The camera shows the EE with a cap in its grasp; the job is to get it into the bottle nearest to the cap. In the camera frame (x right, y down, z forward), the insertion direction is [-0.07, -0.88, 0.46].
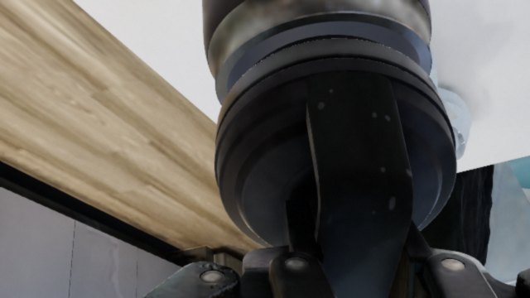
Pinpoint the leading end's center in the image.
(326, 120)
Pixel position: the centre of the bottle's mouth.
(322, 84)
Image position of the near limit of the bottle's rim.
(313, 22)
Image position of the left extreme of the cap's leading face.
(230, 135)
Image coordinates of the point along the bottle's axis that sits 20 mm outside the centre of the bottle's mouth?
(329, 132)
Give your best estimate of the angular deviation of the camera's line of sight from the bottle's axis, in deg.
56.8°
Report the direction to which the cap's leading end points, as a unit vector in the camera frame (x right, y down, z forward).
[-0.02, -0.67, 0.74]
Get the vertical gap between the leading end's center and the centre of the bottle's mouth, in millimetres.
15.0 mm
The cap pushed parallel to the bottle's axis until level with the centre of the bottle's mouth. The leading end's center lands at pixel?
(321, 85)
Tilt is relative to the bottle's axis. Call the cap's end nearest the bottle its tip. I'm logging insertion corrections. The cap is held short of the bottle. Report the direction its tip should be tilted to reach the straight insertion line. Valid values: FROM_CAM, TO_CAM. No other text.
TO_CAM
